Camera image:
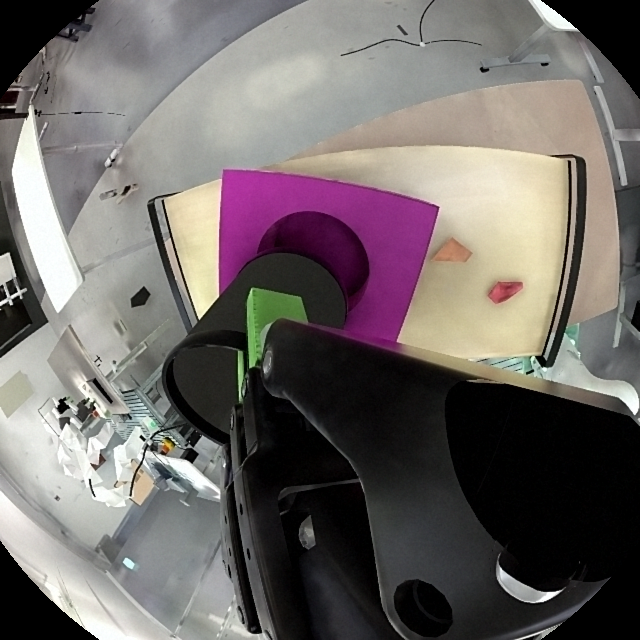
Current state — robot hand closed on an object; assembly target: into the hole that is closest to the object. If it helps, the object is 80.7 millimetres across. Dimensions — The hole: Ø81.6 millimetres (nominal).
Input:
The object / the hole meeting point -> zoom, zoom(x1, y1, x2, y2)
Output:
zoom(170, 140, 460, 430)
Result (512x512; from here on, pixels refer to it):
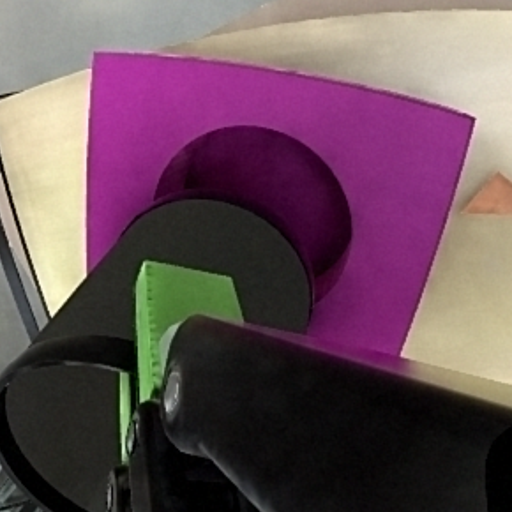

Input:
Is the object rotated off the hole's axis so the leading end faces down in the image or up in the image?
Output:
up

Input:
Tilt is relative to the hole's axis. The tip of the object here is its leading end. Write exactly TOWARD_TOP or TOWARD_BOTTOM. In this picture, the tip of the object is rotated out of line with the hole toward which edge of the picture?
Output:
TOWARD_TOP

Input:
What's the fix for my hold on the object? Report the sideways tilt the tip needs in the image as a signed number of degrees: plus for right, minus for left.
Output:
6.1°

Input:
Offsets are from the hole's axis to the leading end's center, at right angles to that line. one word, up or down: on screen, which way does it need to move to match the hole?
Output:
up

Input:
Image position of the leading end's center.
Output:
[212, 284]

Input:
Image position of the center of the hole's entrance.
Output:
[246, 229]

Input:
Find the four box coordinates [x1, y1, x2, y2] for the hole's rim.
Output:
[152, 126, 351, 321]

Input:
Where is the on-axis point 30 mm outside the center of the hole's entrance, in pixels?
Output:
[223, 257]

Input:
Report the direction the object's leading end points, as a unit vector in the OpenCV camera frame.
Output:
[0.13, -0.55, 0.83]

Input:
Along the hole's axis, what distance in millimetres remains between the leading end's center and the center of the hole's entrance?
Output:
10.2 mm

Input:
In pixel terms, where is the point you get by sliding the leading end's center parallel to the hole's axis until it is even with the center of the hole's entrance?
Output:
[220, 274]

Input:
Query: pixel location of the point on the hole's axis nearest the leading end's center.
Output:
[239, 238]

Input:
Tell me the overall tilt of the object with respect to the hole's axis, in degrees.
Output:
7.4°
